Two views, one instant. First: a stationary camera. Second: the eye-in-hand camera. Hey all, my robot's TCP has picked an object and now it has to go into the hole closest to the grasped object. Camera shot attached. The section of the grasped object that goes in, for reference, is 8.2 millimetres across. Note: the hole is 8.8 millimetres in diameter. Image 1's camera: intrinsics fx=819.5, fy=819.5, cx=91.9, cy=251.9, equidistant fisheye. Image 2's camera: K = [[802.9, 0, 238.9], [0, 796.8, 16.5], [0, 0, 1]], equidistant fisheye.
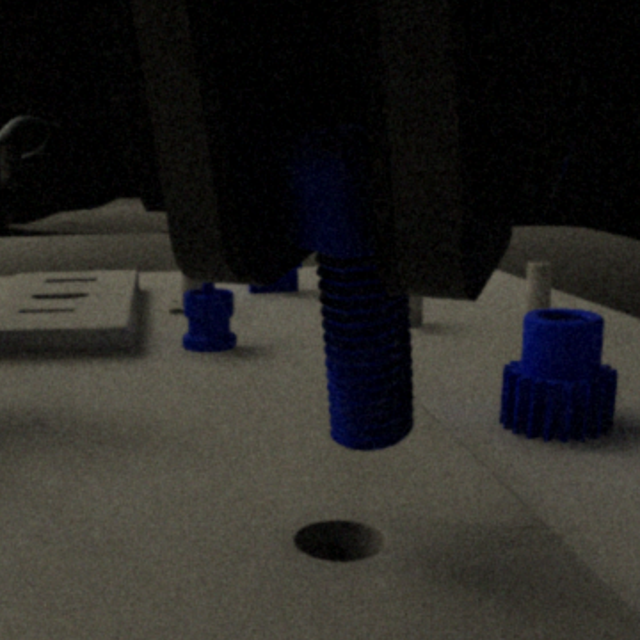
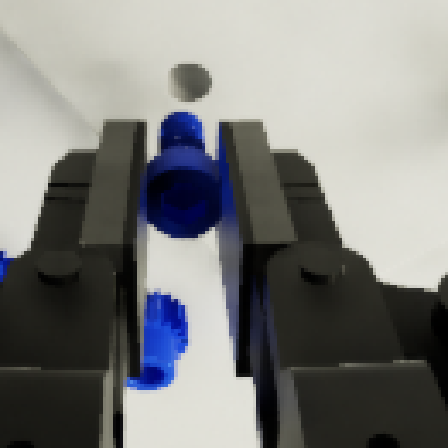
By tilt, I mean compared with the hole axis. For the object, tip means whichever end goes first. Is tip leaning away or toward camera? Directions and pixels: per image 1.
away

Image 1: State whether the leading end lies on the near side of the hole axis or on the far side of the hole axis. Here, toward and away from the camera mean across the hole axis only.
far side

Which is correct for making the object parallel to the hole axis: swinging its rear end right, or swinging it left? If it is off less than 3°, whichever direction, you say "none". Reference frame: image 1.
right
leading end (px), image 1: [372, 428]
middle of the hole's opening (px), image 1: [340, 539]
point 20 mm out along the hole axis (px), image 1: [348, 341]
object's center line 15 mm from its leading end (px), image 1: [363, 285]
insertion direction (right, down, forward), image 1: [0.04, 0.99, 0.11]
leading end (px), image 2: [181, 130]
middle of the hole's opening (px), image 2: [187, 83]
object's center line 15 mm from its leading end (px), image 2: [182, 166]
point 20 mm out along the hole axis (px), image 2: [191, 148]
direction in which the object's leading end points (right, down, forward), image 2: [-0.08, -0.26, 0.96]
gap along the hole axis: 11 mm
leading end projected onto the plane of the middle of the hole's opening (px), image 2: [180, 96]
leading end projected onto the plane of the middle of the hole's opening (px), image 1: [366, 529]
